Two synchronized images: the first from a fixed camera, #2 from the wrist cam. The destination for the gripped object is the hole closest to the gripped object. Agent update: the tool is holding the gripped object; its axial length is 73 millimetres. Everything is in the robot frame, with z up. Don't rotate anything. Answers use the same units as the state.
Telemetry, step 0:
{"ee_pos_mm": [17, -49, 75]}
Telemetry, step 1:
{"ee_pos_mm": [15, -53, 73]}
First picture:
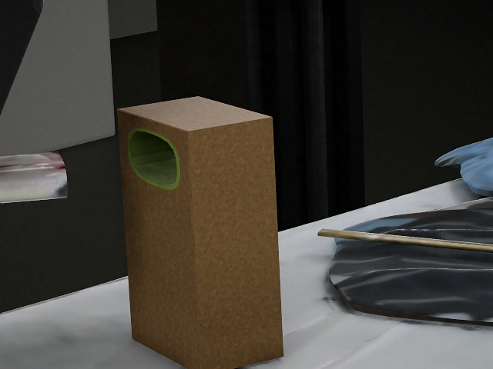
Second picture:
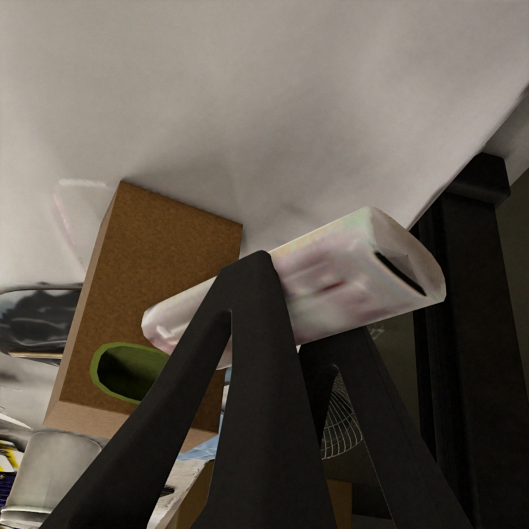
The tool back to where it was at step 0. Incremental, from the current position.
[2, 4, 2]
